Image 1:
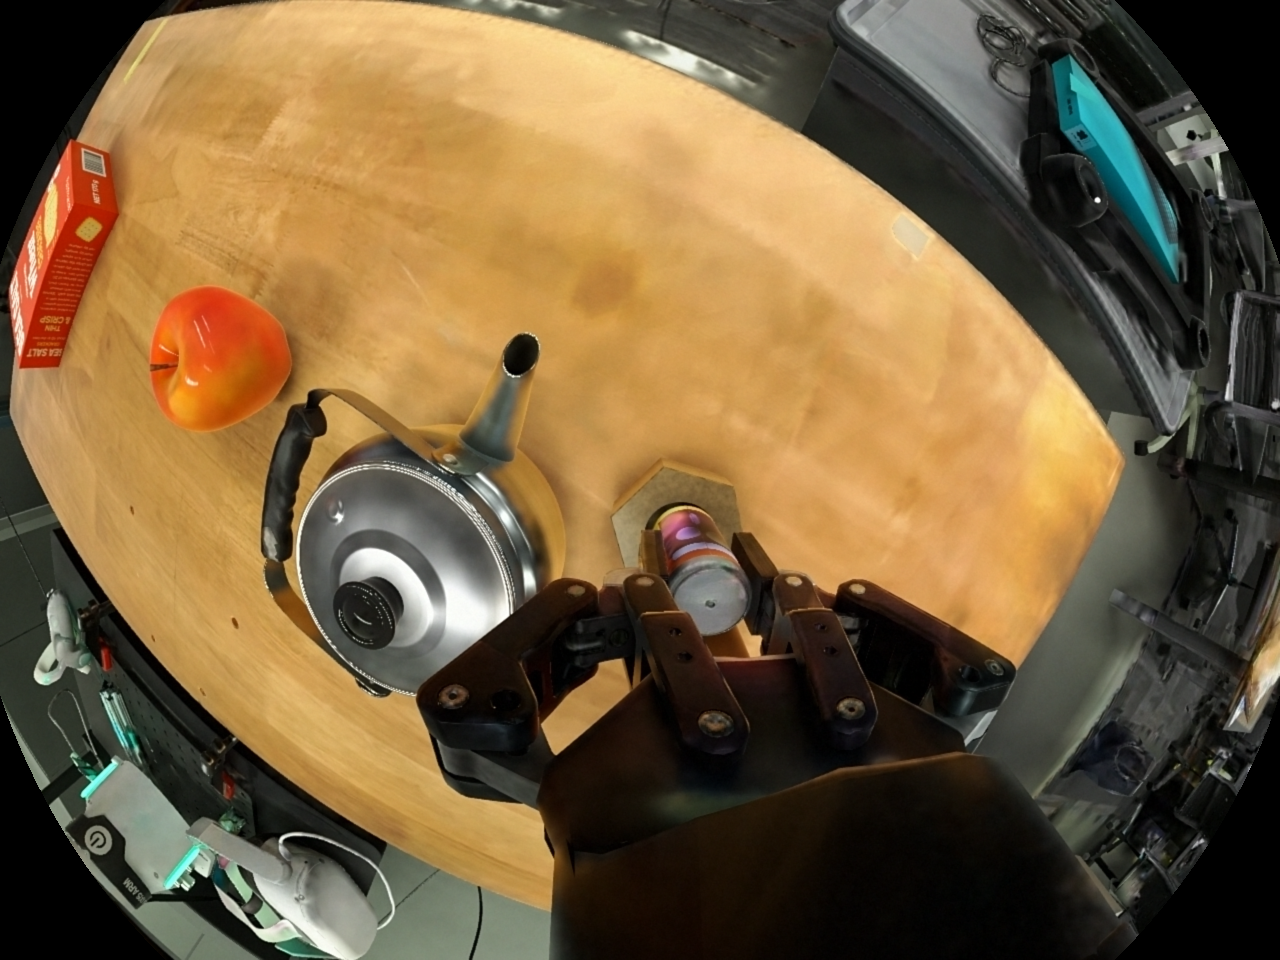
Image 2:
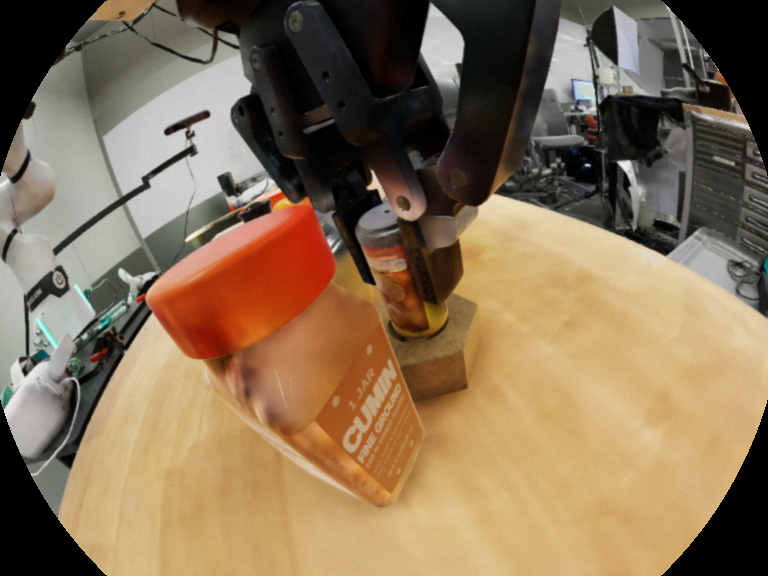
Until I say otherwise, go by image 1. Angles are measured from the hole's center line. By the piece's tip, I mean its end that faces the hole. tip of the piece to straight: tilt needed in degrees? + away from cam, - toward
+6°
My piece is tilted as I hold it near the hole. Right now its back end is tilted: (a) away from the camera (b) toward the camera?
a
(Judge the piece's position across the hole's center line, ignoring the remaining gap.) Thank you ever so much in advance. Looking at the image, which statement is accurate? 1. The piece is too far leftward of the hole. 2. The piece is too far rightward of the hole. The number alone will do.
2
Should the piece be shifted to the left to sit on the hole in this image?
Yes
